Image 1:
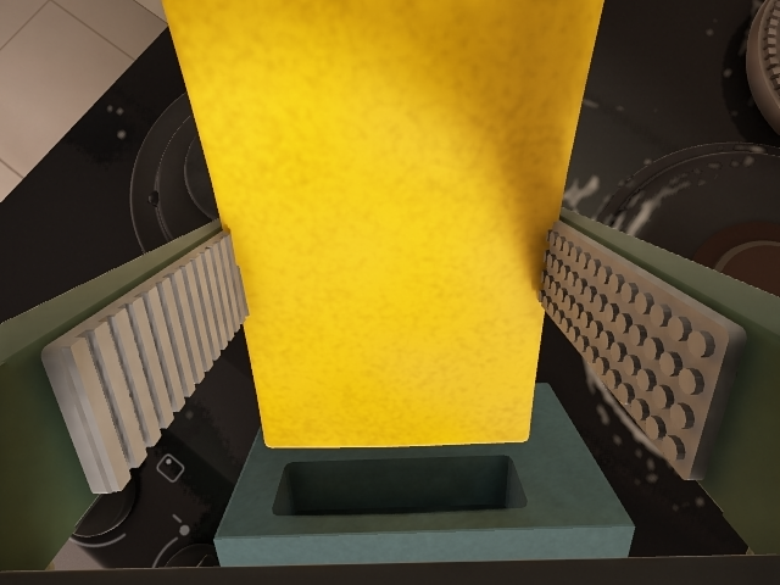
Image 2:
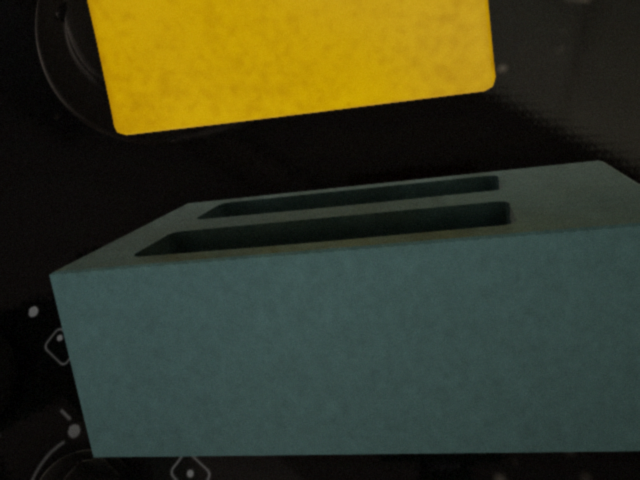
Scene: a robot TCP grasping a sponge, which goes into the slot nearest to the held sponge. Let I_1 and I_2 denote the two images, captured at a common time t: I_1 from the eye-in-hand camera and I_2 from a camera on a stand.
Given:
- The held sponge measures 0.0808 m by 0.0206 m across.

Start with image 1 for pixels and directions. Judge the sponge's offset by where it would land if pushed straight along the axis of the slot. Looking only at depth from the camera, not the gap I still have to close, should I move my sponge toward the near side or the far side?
Toward the far side.
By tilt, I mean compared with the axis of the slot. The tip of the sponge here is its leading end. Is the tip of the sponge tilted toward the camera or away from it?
away
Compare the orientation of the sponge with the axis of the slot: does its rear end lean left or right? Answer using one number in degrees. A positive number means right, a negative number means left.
0
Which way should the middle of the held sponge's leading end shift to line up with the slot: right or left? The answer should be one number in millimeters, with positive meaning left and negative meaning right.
-0.1
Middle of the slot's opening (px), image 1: x=398, y=484
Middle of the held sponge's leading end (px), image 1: x=396, y=424
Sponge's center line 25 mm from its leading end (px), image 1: x=394, y=362
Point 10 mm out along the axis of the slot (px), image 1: x=397, y=461
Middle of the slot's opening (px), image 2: x=320, y=229
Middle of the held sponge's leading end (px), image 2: x=301, y=108
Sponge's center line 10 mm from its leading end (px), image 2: x=294, y=61
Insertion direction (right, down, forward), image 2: [0.14, 0.96, 0.23]
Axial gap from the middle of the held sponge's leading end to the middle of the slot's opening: 27.4 mm
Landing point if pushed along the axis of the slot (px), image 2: x=318, y=231
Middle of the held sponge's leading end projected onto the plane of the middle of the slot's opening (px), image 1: x=398, y=488
